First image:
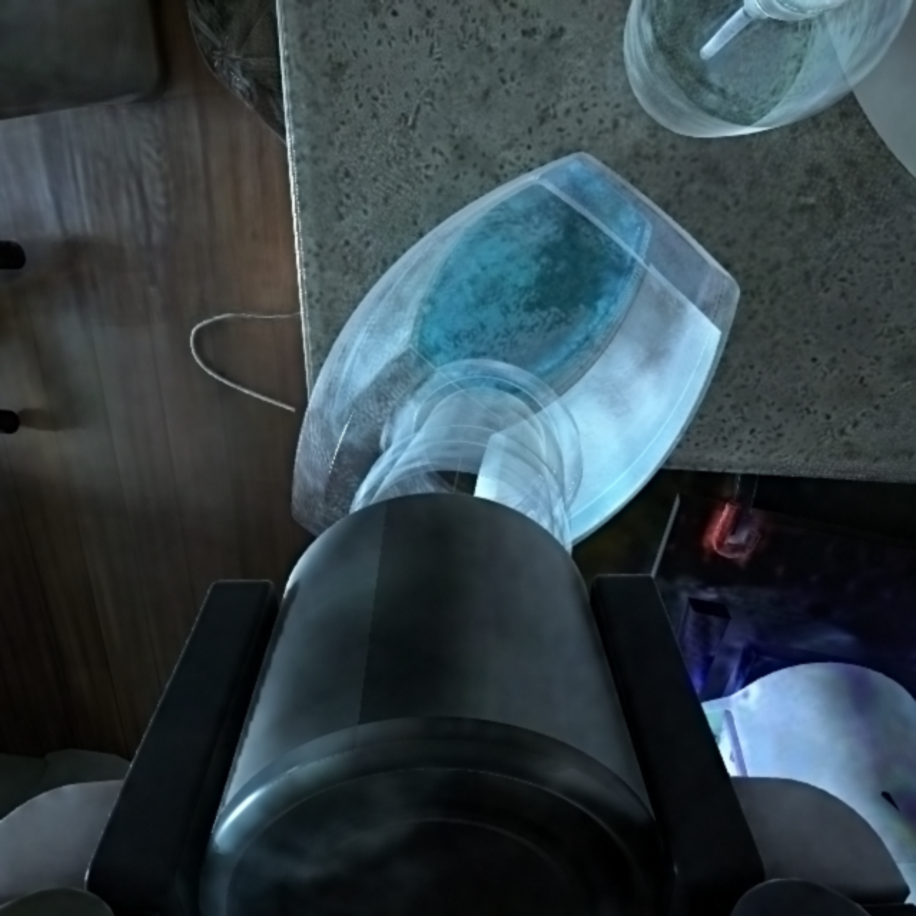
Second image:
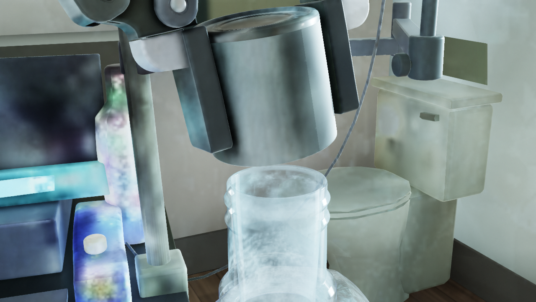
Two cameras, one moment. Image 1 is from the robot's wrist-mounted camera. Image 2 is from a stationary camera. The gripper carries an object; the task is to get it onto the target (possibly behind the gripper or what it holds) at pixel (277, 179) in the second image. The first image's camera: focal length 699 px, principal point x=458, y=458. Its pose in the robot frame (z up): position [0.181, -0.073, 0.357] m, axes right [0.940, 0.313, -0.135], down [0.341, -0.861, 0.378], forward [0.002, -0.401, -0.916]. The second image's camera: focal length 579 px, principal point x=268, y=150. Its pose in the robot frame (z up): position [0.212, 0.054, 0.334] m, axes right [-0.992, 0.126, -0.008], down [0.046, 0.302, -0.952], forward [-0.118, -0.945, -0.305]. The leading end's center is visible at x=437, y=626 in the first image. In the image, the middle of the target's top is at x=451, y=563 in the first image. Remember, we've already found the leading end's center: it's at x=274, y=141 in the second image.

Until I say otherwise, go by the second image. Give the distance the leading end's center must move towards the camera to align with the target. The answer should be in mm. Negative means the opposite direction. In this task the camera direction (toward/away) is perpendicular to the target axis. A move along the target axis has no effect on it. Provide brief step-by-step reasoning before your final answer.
The second image: leading end at x=274, y=141, target at x=277, y=179
The first image: leading end at x=437, y=626, target at x=451, y=563
Let g be the gap along the axis, d the offset away from the second image's camera, and s the offset to the right in the second image
s ≈ -0.9 mm
In the second image it looks 12.9 mm out along the axis: 0.94 g + 0.35 d = 12.9
In the first image it looks 9.0 mm out along the axis: 0.53 g + 0.83 d - 0.19 s = 9.0
Solving: g = 12.8 mm, d = 2.5 mm
Answer: 2.5
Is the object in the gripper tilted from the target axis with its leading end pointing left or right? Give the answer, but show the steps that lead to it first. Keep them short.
Leading end at x=274, y=141
30 mm back along its center line: x=260, y=55
If it were straight, that would be at x=273, y=53
The difference has a component of 13.1 px left
At about 3.09 px/mm, that's 13.1 / 3.09 = 4.2 mm
Its back end leans asin(4.2 / 30) = 8° that way, so its leading end points right
Answer: right
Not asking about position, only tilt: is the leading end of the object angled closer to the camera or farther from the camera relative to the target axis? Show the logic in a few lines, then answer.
If it were straight, the object would be seen about 73° from end-on
It's seen about 70° from end-on
Its back end leans 73 - 70 = 3° closer to the camera, so its leading end points farther from the camera
Answer: farther
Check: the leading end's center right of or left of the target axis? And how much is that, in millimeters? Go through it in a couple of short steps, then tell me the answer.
Leading end at x=274, y=141, target at x=277, y=179
Gap along the axis ≈ 12.8 mm
Pushed straight on, it lands at x=274, y=177
Its miss has a component of 2.7 px left
Scale that way ≈ 2.9 px/mm
Offset = 2.7 / 2.9 = 0.9 mm
Answer: left, 0.9 mm
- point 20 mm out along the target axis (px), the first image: x=429, y=643
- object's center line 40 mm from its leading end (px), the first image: x=434, y=903
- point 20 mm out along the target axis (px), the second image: x=276, y=123
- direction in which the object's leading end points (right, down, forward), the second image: [0.15, 0.92, 0.36]
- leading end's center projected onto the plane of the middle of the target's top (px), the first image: x=450, y=577
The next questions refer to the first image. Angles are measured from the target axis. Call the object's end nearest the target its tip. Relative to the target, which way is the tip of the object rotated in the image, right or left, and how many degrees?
Left, 9 degrees
